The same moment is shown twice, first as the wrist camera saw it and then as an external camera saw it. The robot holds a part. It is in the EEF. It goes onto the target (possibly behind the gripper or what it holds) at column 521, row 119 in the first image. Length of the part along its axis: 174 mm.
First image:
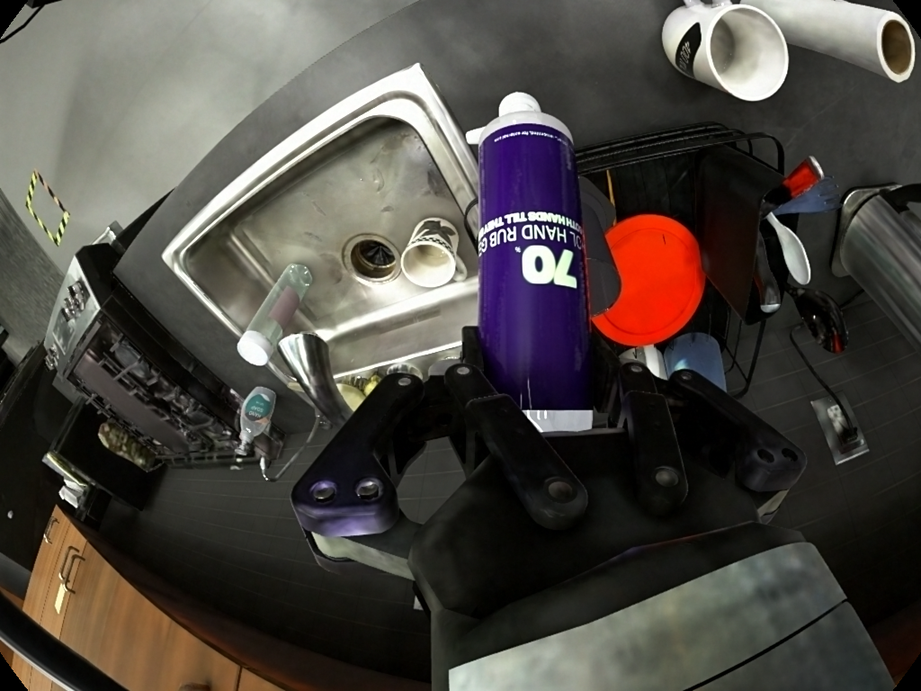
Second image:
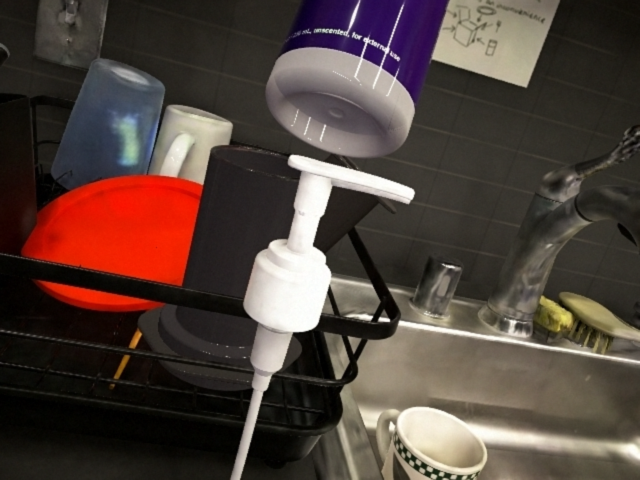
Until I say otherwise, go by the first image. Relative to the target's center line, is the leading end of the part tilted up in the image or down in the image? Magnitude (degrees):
33° up

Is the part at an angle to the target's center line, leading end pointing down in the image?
no

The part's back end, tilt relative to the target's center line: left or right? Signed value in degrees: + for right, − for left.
3

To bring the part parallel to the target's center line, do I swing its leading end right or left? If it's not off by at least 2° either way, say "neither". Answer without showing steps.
right
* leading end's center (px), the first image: x=525, y=138
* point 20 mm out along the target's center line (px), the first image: x=522, y=127
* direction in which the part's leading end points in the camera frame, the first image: [0.03, -0.98, 0.17]
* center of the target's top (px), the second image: x=298, y=249
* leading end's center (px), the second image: x=331, y=126
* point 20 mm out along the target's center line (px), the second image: x=313, y=194
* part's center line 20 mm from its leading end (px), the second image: x=350, y=73
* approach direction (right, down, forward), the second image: [-0.26, 0.91, 0.31]
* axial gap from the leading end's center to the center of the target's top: 42.6 mm
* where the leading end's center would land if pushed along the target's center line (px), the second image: x=298, y=248
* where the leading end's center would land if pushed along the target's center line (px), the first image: x=521, y=120
